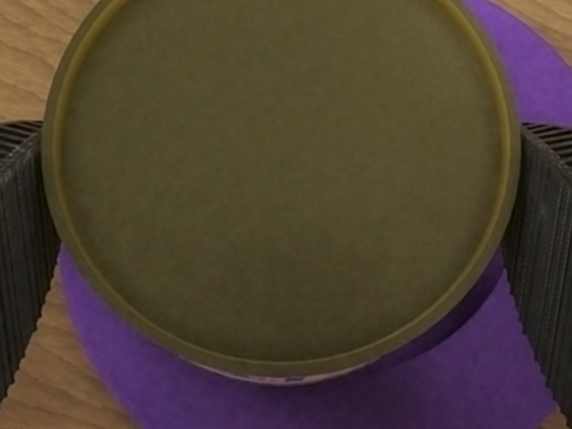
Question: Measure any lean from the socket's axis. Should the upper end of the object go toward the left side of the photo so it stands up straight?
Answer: Yes
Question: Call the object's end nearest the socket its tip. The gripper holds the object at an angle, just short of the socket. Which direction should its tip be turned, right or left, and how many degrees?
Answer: Right, 4.9 degrees
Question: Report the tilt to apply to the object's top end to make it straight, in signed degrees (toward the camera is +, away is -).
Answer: -9.3°
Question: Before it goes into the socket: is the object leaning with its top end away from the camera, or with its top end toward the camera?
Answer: toward
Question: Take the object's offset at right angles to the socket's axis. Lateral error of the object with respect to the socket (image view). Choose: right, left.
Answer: Left
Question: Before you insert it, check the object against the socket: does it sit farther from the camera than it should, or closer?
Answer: Closer
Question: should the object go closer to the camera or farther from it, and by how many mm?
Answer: farther from the camera, 2.9 mm
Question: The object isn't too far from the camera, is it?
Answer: No, it isn't.
